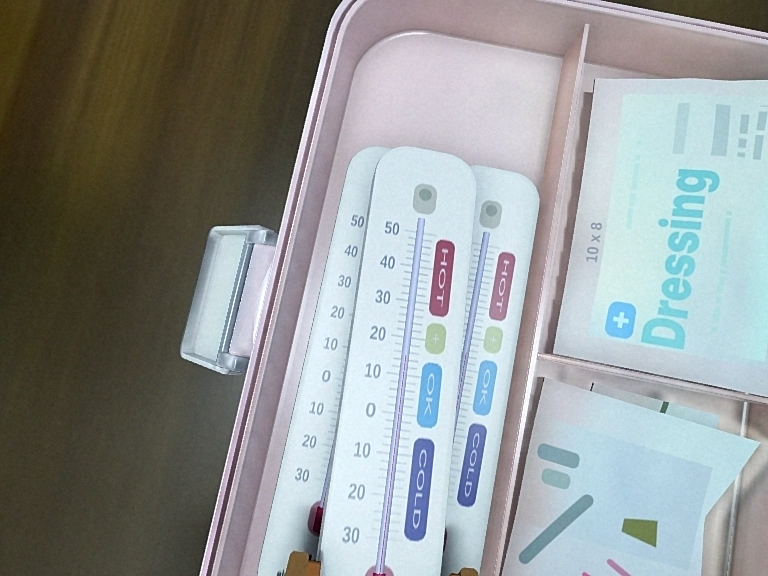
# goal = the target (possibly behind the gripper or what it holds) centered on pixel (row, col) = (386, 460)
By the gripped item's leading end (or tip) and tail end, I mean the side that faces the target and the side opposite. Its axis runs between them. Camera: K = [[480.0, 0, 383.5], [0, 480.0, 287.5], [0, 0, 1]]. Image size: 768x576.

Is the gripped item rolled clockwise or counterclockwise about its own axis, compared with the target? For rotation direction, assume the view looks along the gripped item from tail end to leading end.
Counterclockwise
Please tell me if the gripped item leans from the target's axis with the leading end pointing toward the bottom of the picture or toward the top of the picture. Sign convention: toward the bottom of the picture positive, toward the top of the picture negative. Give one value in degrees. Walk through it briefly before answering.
Leading end at (395, 395)
10 mm back along its center line: (402, 396)
If it were straight, that would be at (397, 399)
The difference has a component of 3.3 px toward the top of the picture
At about 3.94 px/mm, that's 3.3 / 3.94 = 0.8 mm
Its tail end leans asin(0.8 / 10) = 5° that way, so its leading end points toward the bottom of the picture
Answer: 5
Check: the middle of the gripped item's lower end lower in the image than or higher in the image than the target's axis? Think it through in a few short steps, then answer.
Leading end at (395, 395), target at (460, 386)
Gap along the axis ≈ 13.7 mm
Pushed straight on, it lands at (393, 391)
Its miss has a component of 5.1 px toward the bottom of the picture
Scale that way ≈ 3.3 px/mm
Offset = 5.1 / 3.3 = 1.5 mm
Answer: Lower
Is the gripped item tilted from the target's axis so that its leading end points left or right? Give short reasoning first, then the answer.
Leading end at (395, 395)
10 mm back along its center line: (402, 396)
If it were straight, that would be at (397, 399)
The difference has a component of 4.9 px right
At about 3.86 px/mm, that's 4.9 / 3.86 = 1.3 mm
Its tail end leans asin(1.3 / 10) = 7° that way, so its leading end points left
Answer: Left
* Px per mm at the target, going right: 3.2
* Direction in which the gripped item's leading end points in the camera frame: [-0.14, 0.20, 0.97]
